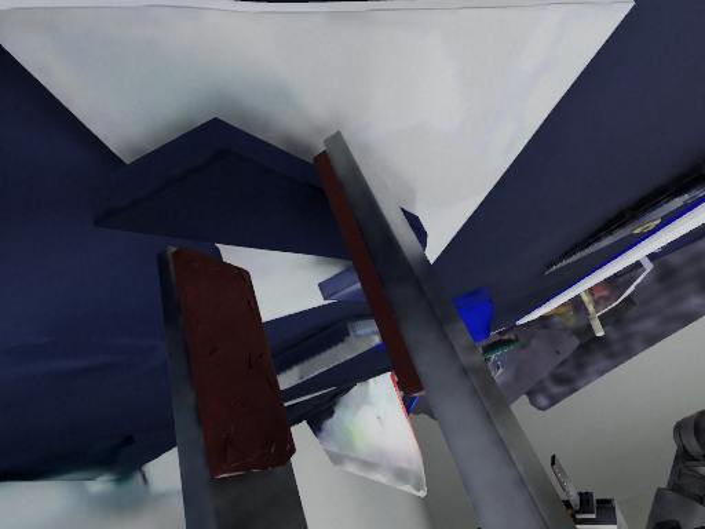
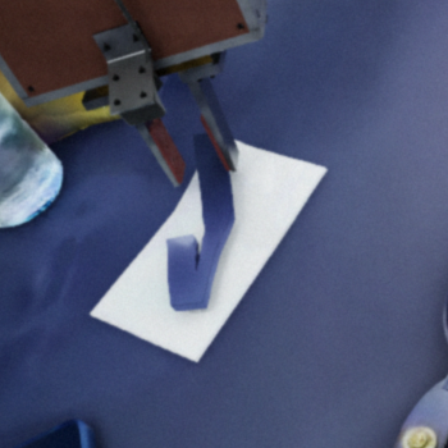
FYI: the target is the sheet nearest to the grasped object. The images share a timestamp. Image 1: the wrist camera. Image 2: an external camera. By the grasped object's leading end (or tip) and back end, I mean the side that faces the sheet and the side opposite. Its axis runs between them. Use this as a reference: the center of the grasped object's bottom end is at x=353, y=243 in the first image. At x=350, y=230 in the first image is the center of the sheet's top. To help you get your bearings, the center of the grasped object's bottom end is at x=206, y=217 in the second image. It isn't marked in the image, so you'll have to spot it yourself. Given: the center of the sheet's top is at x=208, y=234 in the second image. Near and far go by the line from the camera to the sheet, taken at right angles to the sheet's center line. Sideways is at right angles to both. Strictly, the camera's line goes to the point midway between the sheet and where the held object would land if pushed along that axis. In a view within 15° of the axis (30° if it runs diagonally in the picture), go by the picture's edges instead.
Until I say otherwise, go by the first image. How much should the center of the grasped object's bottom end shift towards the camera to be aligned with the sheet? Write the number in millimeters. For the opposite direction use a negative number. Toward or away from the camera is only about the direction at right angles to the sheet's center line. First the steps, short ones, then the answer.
The first image: leading end at x=353, y=243, sheet at x=350, y=230
The second image: leading end at x=206, y=217, sheet at x=208, y=234
Let g be the gap along the axis, d the offset away from the first image's camera, and s the offset to the right in the first image
s ≈ -0.5 mm
In the first image it looks 4.1 mm out along the axis: 0.92 g + 0.39 d = 4.1
In the second image it looks 9.9 mm out along the axis: 0.78 g - 0.44 d - 0.45 s = 9.9
Solving: g = 7.9 mm, d = -8.0 mm
Answer: -8.0
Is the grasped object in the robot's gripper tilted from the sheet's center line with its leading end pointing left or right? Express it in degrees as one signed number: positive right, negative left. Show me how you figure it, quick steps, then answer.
Leading end at x=353, y=243
10 mm back along its center line: x=366, y=272
If it were straight, that would be at x=364, y=272
The difference has a component of 1.9 px right
At about 3.36 px/mm, that's 1.9 / 3.36 = 0.6 mm
Its back end leans asin(0.6 / 10) = 3° that way, so its leading end points left
Answer: -3
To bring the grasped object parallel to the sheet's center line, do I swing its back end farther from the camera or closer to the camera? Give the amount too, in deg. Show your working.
If it were straight, the grasped object would be seen about 69° from end-on
It's seen about 70° from end-on
Its back end leans 70 - 69 = 1° farther from the camera, so its leading end points closer to the camera
Answer: 1° closer
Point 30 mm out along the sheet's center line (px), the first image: x=382, y=314
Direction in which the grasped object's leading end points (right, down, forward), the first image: [-0.39, -0.87, 0.30]
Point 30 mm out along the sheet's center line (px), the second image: x=186, y=203
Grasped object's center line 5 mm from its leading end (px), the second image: x=203, y=212
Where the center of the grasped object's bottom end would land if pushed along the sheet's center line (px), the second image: x=211, y=225
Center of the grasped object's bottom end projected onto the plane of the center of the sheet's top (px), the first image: x=344, y=221
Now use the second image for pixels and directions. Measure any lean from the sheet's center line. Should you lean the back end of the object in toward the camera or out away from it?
away
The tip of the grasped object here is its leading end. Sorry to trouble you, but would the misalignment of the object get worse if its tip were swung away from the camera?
Yes
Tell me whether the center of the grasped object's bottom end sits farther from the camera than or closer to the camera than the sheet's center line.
Farther
